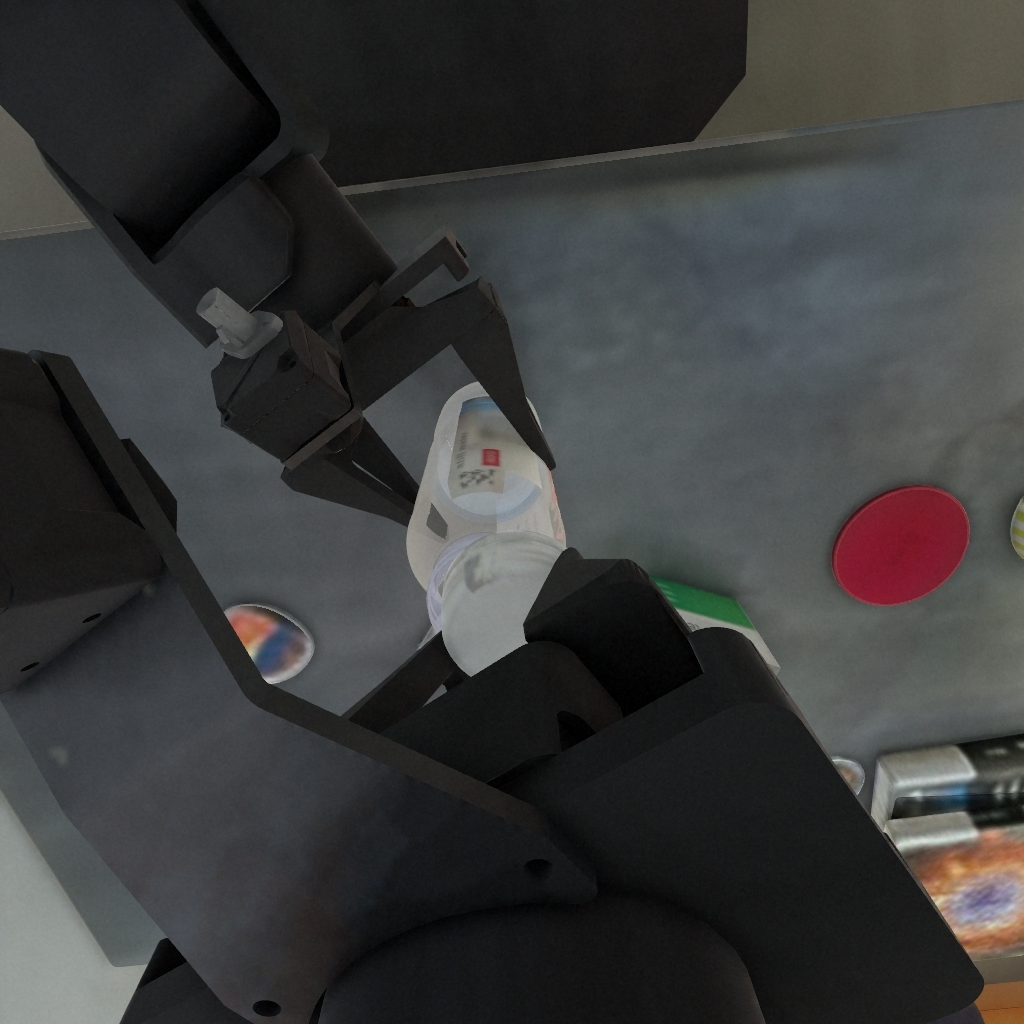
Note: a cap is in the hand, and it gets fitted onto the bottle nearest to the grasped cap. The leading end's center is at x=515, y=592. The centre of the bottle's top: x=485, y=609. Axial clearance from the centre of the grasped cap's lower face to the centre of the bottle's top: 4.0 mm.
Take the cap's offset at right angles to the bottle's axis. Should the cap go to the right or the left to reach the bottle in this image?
The left
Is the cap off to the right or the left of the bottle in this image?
The right
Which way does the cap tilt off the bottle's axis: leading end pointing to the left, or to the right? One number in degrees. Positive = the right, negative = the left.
0
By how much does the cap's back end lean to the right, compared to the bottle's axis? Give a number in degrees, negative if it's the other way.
0
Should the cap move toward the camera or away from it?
away
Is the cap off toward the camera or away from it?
toward
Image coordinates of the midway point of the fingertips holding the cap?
x=518, y=606
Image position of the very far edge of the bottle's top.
x=487, y=657
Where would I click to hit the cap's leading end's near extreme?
x=514, y=527
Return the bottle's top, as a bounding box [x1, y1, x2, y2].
[428, 560, 542, 656]
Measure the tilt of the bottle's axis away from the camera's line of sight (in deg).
33
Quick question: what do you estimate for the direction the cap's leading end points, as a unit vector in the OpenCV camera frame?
[-0.02, -0.41, 0.91]
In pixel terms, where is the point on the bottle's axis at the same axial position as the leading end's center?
x=485, y=617
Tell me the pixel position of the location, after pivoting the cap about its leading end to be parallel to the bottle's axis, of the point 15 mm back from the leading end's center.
x=517, y=622
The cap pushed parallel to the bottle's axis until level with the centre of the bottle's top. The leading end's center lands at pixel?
x=514, y=585
